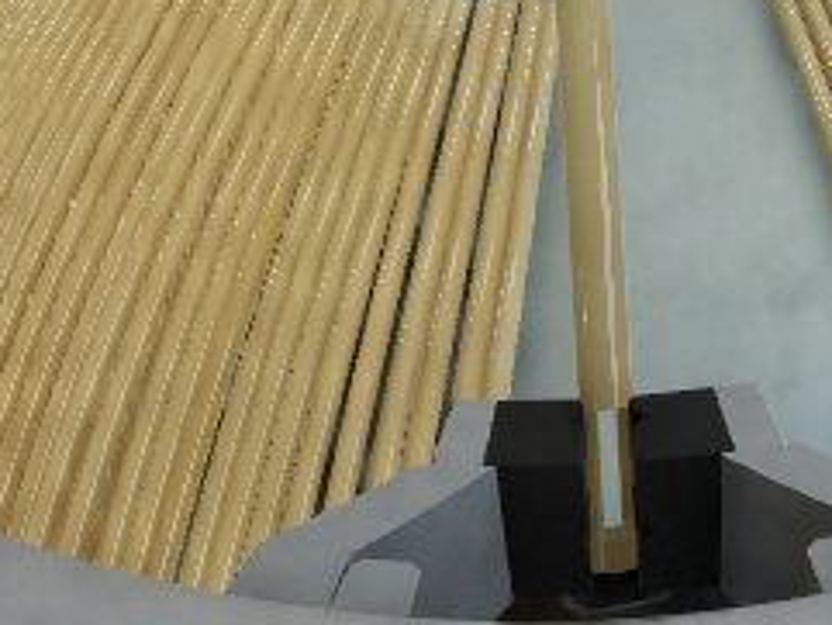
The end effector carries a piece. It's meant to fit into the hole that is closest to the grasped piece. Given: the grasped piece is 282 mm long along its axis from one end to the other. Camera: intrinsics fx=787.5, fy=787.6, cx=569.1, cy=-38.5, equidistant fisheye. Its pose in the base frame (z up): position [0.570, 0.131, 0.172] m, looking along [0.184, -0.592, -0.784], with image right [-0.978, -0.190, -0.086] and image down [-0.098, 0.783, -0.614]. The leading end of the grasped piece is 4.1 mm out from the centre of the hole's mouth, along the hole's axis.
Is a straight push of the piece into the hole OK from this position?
No. Tilt the piece's rear end 5 degrees left and 4 degrees closer to the camera, pivoting on its leading end. Then guide it straight in.
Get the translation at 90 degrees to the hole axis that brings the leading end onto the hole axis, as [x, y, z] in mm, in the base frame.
[0.5, -0.8, -1.7]
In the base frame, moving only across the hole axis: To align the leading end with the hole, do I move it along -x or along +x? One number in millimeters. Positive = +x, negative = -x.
0.5
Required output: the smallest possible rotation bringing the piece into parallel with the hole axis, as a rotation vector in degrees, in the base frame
[-4, 1, 4]
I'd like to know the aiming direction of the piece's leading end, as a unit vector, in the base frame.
[-0.19, 0.88, -0.42]
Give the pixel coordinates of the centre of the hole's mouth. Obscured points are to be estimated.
[617, 582]
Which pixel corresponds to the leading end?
[615, 565]
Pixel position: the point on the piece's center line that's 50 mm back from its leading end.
[591, 156]
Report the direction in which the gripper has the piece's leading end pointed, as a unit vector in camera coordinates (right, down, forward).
[0.06, 0.97, -0.23]
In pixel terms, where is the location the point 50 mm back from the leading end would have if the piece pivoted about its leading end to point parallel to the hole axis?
[553, 161]
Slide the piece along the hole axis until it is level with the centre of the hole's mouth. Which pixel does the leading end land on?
[619, 591]
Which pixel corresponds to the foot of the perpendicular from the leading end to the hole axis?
[613, 557]
